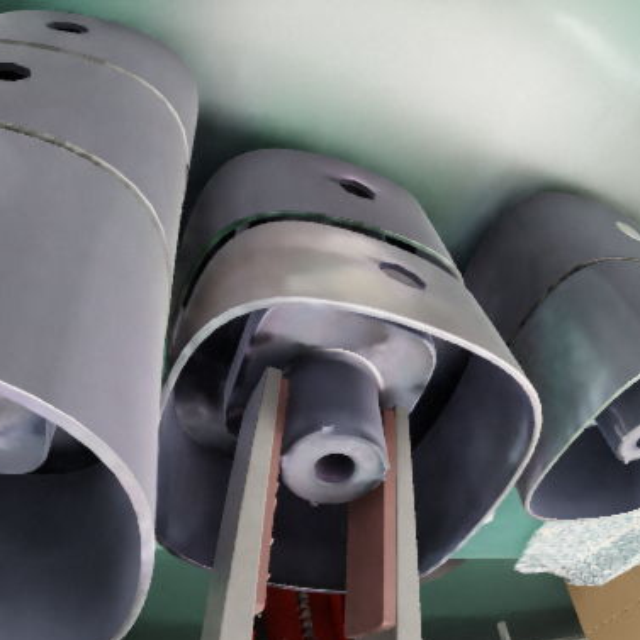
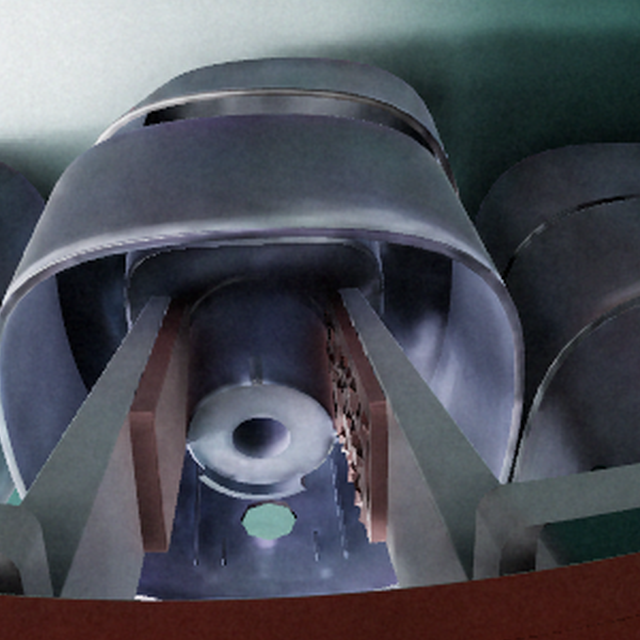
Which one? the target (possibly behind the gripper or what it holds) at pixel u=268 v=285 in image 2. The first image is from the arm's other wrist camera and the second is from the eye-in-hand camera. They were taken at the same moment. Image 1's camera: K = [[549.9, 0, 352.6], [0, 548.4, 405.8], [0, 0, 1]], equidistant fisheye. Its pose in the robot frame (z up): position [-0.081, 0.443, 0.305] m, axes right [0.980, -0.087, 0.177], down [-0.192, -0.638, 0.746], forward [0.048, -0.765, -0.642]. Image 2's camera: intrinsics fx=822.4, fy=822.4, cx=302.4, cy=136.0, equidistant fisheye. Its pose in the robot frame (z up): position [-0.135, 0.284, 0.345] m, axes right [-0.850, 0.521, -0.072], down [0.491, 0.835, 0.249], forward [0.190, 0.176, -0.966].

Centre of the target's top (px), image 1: (312, 346)
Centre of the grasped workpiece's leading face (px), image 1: (322, 372)
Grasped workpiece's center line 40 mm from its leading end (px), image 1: (335, 475)
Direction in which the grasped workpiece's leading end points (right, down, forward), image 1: [-0.11, -0.61, 0.78]
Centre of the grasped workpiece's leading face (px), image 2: (255, 305)
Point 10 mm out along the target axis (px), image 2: (263, 306)
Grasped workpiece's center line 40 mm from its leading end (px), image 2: (261, 448)
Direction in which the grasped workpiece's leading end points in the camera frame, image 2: [-0.07, -0.39, 0.92]
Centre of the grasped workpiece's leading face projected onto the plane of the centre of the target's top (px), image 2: (261, 284)
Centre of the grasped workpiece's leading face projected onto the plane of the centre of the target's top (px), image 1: (317, 347)

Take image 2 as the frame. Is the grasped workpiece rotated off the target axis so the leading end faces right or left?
Left

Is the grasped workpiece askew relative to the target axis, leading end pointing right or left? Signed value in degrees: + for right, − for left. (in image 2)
-10

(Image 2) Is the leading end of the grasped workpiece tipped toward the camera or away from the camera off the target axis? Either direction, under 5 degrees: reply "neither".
Toward
